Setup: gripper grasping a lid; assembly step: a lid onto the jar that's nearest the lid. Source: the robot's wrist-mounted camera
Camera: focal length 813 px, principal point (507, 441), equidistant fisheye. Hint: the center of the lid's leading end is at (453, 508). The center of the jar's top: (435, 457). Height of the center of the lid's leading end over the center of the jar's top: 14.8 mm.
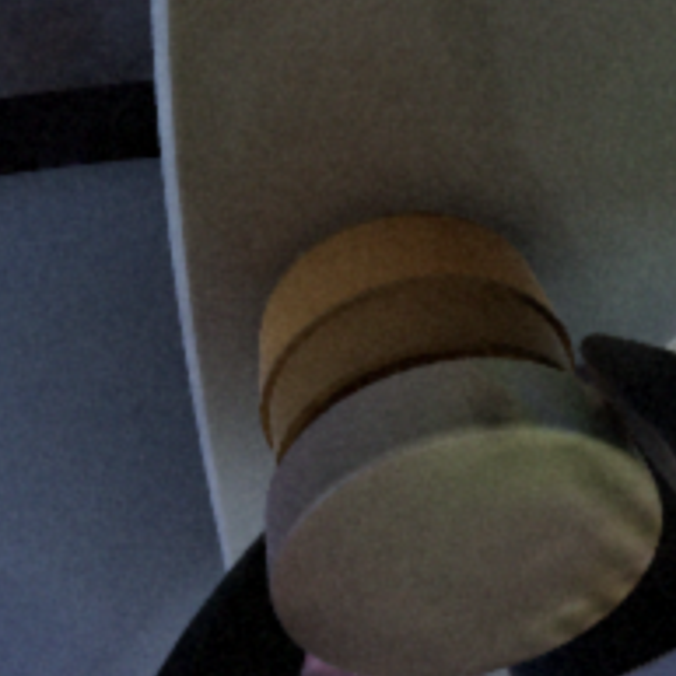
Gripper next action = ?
Tilt the lid's rear end 8° away from the camera, pivoting on its leading end. Move the lid 2.7 mm away from the camera. Then slide it straight on.
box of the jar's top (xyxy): [277, 343, 588, 544]
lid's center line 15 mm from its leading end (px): (471, 569)
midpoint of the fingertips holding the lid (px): (452, 476)
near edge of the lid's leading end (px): (415, 366)
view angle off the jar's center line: 54°
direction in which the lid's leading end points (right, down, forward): [-0.25, -0.68, 0.69]
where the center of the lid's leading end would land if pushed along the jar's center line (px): (437, 448)
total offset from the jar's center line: 2.9 mm
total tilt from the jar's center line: 8°
